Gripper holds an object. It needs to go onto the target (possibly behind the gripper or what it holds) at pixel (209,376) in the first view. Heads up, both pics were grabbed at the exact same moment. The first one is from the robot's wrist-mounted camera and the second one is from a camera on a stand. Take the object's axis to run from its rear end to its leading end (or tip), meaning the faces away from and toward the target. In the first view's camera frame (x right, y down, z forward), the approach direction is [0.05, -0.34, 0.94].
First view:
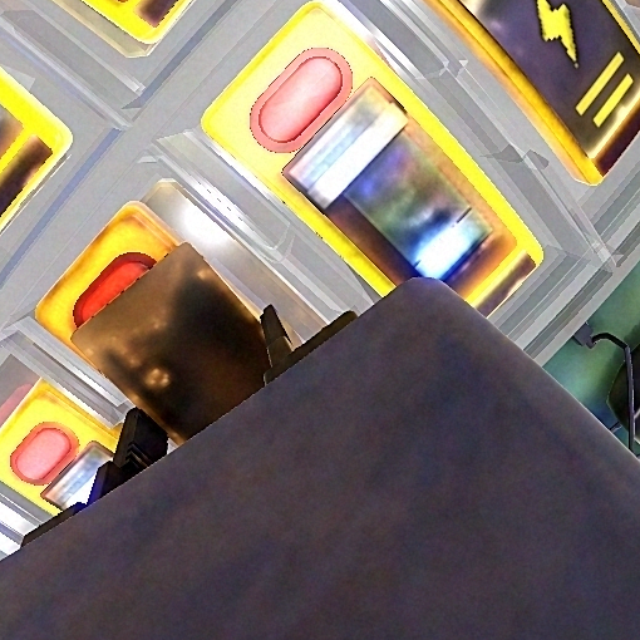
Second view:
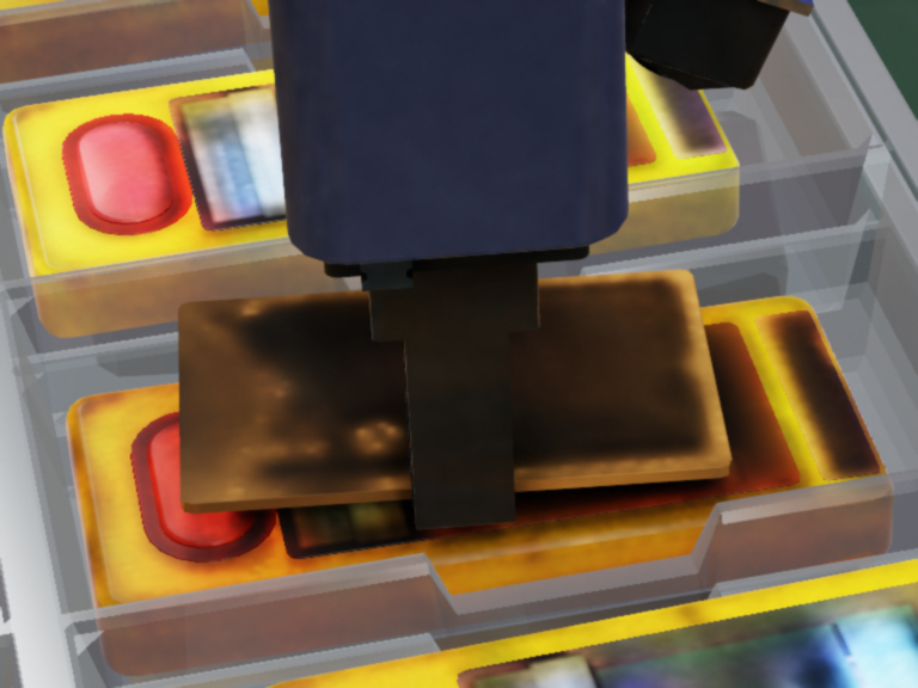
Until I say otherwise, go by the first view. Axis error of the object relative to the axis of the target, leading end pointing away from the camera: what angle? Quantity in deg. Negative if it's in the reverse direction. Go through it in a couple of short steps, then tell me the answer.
Leading end at (208, 377)
10 mm back along its center line: (208, 391)
If it were straight, that would be at (208, 392)
The difference has a component of 0.1 px toward the camera
At about 2.51 px/mm, that's 0.1 / 2.51 = 0.0 mm
Its rear end leans asin(0.0 / 10) = 0° that way
Final answer: 0
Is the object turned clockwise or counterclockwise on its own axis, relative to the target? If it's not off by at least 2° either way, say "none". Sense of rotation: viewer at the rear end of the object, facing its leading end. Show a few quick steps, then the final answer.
Across its leading end, its midline runs from (151, 417) to (270, 332)
Matched to the target, that would run from (157, 422) to (264, 326)
So it's rolled about 7° clockwise
Final answer: clockwise
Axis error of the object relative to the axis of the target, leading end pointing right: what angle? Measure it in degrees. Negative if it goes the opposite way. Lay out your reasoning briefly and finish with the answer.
Leading end at (208, 377)
10 mm back along its center line: (208, 391)
If it were straight, that would be at (208, 392)
The difference has a component of 0.4 px right
At about 2.96 px/mm, that's 0.4 / 2.96 = 0.1 mm
Its rear end leans asin(0.1 / 10) = 1° that way, so its leading end points left
Final answer: -1
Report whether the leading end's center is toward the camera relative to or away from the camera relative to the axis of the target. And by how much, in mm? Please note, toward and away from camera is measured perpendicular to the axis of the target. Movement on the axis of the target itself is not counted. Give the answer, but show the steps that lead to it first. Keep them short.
The first view: leading end at (208, 377), target at (209, 376)
The second view: leading end at (446, 391), target at (471, 442)
Let g be the gap along the axis, d the offset away from the first view's camera, and s the offset to the right in the first view
s ≈ -0.3 mm
In the first view it looks 0.3 mm out along the axis: 0.49 g + 0.87 d = 0.3
In the second view it looks 8.4 mm out along the axis: 0.78 g - 0.39 d + 0.48 s = 8.4
Solving: g = 8.7 mm, d = -4.5 mm
Final answer: toward, 4.5 mm
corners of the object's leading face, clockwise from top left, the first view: (68, 335), (186, 237), (339, 412), (225, 486)
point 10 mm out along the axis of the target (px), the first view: (208, 390)
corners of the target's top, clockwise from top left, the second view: (62, 392), (807, 286), (901, 494), (98, 614)
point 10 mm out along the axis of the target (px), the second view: (469, 393)
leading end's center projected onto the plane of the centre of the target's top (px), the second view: (448, 433)
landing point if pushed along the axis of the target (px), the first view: (209, 365)
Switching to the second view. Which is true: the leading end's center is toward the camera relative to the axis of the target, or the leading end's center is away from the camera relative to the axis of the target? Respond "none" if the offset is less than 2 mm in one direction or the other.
away
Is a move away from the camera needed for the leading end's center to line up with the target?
no
